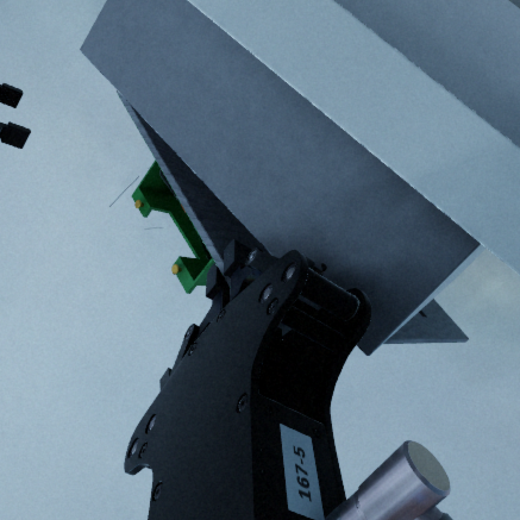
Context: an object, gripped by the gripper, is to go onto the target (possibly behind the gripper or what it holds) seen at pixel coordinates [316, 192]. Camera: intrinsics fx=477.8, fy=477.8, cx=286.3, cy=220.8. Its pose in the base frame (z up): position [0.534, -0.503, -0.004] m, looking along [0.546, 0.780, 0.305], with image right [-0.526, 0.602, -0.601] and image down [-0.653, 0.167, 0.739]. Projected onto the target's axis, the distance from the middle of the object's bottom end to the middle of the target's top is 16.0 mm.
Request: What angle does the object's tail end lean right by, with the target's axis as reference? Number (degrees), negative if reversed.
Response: -1
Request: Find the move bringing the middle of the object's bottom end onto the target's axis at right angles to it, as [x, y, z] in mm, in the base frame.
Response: [15.3, -1.1, 0.0]
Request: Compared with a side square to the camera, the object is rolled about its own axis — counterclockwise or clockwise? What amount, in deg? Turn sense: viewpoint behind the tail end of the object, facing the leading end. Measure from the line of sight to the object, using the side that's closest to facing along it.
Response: Counterclockwise, 33°
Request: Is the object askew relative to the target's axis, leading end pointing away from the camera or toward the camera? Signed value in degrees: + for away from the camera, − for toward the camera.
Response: 0
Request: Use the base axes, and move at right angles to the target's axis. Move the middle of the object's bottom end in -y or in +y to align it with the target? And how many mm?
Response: -y, 1.1 mm
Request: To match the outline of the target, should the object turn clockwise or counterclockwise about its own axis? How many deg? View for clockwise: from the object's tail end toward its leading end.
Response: Clockwise, 17°
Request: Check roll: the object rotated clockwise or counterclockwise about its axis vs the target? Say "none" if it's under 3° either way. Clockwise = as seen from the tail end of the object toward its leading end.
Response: Counterclockwise
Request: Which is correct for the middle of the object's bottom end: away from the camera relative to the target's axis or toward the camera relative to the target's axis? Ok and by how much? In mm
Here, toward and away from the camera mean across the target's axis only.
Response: Hard to tell from this view: somewhere between 19.0 mm toward and 4.0 mm toward. I'd look again from closer, or from another side.
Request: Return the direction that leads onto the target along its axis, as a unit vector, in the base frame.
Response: [0.00, 0.00, -1.00]
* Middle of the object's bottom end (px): (314, 227)
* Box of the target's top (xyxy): [76, 48, 457, 359]
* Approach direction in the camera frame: [0.60, -0.74, -0.31]
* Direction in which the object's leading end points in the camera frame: [0.61, -0.72, -0.31]
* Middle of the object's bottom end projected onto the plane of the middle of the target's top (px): (330, 208)
